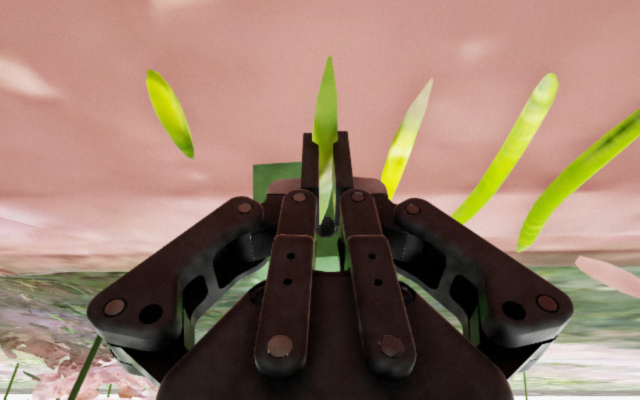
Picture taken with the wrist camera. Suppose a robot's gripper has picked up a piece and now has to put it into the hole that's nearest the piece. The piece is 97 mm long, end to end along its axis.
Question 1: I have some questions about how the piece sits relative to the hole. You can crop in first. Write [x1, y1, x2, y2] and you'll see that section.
[260, 170, 360, 270]
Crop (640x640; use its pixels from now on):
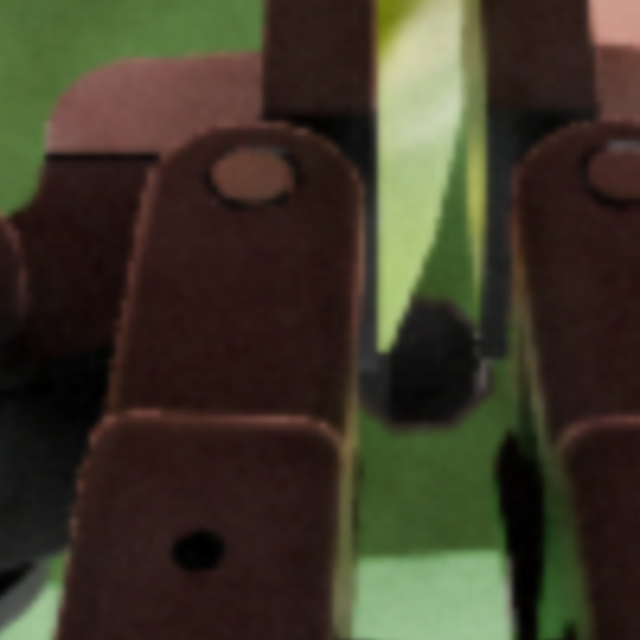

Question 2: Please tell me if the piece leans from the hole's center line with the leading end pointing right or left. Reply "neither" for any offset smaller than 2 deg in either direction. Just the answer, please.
neither

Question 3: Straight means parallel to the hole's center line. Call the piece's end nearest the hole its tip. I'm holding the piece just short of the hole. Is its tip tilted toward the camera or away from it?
Toward the camera.
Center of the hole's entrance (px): (417, 363)
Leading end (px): (381, 348)
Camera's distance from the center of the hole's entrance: 21.2 cm
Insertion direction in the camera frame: [-0.01, 0.48, 0.88]
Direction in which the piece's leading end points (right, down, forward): [-0.03, 0.65, 0.76]
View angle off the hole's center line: 24.9 deg
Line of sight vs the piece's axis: 37.0 deg
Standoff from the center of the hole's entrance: 2 mm
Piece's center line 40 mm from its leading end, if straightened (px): (385, 103)
